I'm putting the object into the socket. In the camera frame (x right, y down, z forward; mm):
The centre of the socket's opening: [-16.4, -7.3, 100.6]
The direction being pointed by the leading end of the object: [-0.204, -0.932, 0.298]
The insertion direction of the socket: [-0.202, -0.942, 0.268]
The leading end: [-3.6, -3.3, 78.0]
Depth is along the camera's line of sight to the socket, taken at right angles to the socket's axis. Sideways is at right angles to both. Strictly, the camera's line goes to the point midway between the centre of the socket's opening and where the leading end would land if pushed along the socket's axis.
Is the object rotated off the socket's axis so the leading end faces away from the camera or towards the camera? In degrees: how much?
away, 2°

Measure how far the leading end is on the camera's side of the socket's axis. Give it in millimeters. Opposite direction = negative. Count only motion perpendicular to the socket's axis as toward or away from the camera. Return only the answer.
+21

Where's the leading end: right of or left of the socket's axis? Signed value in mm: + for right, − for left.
+10
